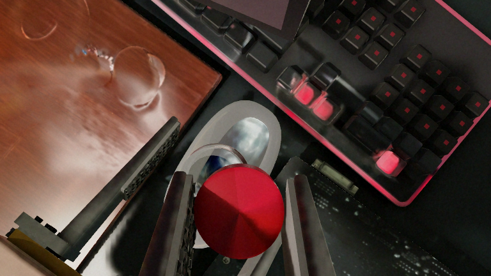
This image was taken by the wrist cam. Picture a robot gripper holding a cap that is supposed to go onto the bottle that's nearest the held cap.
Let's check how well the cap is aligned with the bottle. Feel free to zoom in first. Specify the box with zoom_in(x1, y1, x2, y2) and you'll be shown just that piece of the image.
zoom_in(160, 86, 350, 276)
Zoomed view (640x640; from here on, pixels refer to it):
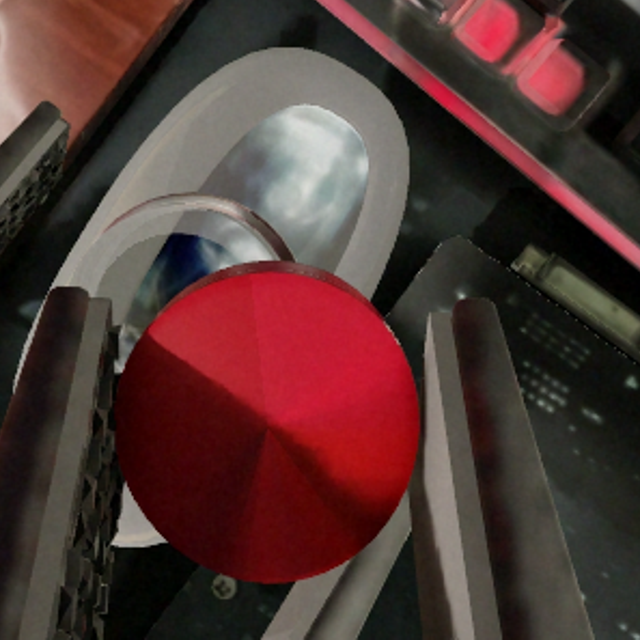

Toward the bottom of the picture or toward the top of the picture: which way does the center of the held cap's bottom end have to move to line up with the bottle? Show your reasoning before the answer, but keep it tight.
Leading end at (269, 400), bottle at (177, 319)
Gap along the axis ≈ 2.2 mm
Pushed straight on, it lands at (270, 398)
Its miss has a component of 78.7 px toward the bottom of the picture
Scale that way ≈ 9.14 px/mm
Offset = 78.7 / 9.14 = 8.6 mm
So: Up

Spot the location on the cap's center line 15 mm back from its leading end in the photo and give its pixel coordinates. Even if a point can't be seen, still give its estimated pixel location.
(268, 423)

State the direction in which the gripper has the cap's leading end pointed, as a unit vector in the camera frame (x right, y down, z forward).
[-0.01, 0.03, 1.00]

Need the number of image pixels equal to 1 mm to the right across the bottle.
9.1

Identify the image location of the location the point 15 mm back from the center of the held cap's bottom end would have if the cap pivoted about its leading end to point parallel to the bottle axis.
(266, 420)
